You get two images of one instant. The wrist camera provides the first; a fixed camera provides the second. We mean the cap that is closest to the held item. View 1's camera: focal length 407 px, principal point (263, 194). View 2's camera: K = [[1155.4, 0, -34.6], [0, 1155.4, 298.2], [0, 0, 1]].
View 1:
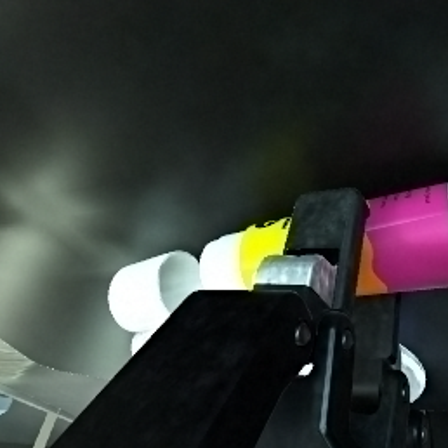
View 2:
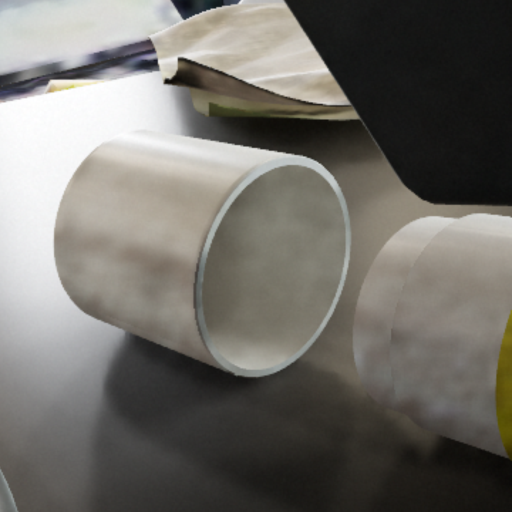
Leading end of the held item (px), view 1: (219, 270)
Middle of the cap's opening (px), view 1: (184, 286)
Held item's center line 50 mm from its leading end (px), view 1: (336, 252)
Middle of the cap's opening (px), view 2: (277, 269)
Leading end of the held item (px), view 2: (416, 313)
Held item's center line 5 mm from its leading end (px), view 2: (452, 322)
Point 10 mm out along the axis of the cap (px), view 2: (338, 286)
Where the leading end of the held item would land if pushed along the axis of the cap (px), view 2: (287, 276)
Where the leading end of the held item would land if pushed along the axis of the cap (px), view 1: (182, 280)
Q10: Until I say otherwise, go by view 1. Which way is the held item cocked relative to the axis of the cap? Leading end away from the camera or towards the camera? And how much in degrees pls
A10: Away, 1°
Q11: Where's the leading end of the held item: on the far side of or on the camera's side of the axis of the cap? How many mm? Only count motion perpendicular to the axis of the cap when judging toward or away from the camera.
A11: 0 mm
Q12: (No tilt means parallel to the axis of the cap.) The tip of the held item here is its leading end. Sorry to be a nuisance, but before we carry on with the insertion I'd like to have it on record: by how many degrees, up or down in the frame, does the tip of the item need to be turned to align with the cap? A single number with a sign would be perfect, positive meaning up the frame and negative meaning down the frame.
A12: -4°
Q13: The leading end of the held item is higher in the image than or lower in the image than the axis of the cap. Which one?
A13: Higher
